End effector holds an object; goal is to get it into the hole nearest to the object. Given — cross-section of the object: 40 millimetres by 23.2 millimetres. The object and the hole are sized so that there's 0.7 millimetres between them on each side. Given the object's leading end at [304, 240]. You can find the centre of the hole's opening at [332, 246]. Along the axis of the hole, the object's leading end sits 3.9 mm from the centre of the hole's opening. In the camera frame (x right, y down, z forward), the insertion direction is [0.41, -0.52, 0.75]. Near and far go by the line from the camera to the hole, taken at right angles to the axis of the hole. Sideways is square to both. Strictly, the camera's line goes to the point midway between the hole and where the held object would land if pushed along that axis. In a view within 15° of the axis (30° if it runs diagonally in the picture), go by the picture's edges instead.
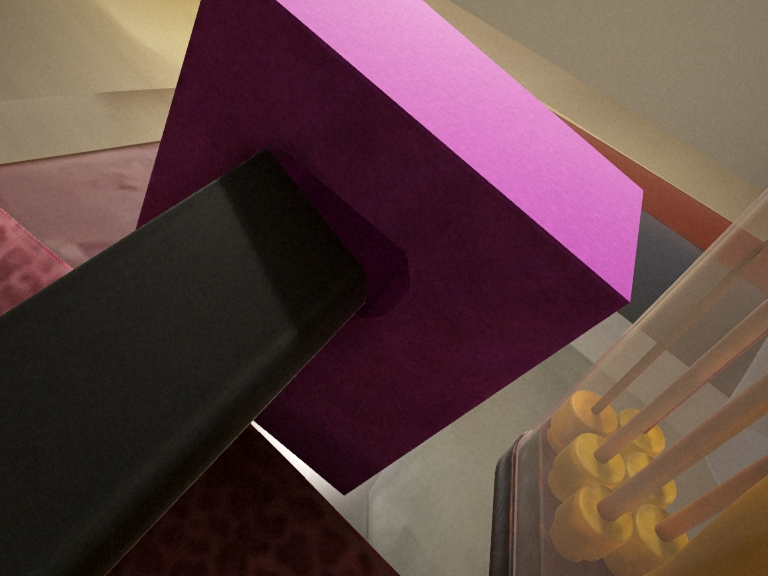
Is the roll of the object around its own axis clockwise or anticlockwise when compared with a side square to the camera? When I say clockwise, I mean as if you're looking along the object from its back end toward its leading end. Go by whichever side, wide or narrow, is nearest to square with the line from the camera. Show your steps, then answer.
Across its leading end, its midline runs from [246, 170] to [357, 305]
Square to the camera, that would run from [245, 171] to [359, 305]
So it's rolled about 2° clockwise
So: Clockwise

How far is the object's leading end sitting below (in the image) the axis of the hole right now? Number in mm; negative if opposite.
-5.5

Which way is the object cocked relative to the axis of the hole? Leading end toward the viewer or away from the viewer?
Toward

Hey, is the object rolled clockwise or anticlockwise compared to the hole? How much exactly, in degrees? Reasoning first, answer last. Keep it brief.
Across its leading end, its midline runs from [246, 170] to [357, 305]
Matched to the hole, that would run from [240, 181] to [367, 298]
So it's rolled about 15° clockwise
So: 15 degrees clockwise

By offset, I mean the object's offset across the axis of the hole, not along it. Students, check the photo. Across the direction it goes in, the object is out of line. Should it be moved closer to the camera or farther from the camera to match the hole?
Closer

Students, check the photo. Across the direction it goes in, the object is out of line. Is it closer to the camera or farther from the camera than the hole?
Farther

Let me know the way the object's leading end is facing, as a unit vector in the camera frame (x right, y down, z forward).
[0.56, -0.59, 0.58]

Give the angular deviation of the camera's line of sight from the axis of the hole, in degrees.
42

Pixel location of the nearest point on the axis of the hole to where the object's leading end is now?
[324, 253]

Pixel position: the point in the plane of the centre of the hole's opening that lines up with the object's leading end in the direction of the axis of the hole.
[312, 232]

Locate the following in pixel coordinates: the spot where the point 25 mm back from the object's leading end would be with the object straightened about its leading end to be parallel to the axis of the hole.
[236, 297]

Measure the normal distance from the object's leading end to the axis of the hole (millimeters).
5.8
